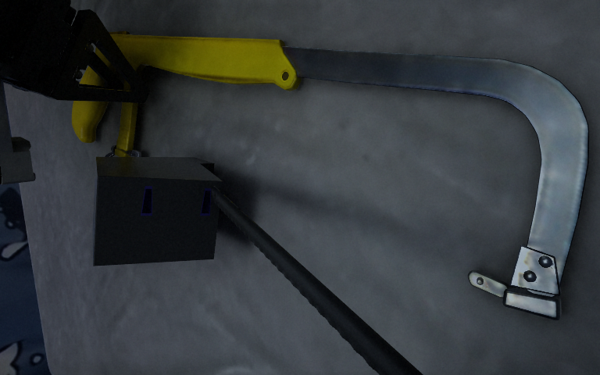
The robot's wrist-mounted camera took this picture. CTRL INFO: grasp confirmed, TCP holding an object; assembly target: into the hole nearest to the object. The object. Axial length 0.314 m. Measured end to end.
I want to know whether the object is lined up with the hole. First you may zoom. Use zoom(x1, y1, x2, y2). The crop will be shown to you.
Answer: zoom(160, 160, 260, 260)
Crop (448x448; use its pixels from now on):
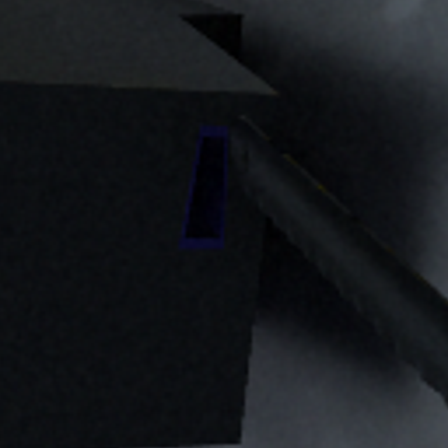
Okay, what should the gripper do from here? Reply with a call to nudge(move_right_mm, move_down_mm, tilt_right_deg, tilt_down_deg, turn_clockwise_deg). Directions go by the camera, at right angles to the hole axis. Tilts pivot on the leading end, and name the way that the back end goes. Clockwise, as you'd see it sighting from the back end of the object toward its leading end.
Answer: nudge(-2.6, 6.8, 0, -1, 0)
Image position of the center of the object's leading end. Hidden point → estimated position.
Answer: (233, 143)
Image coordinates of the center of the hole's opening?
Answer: (211, 188)
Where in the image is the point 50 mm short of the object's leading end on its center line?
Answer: (355, 262)
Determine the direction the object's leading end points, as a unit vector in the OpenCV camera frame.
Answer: [-0.46, -0.25, 0.85]
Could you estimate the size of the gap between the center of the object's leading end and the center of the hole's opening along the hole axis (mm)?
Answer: 3.3 mm
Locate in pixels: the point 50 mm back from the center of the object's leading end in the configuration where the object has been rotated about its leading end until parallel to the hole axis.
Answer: (357, 258)
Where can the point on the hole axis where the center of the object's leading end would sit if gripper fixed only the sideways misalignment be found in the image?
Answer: (217, 194)
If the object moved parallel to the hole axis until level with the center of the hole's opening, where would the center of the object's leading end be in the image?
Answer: (227, 137)
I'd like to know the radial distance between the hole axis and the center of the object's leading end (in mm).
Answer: 7.3 mm
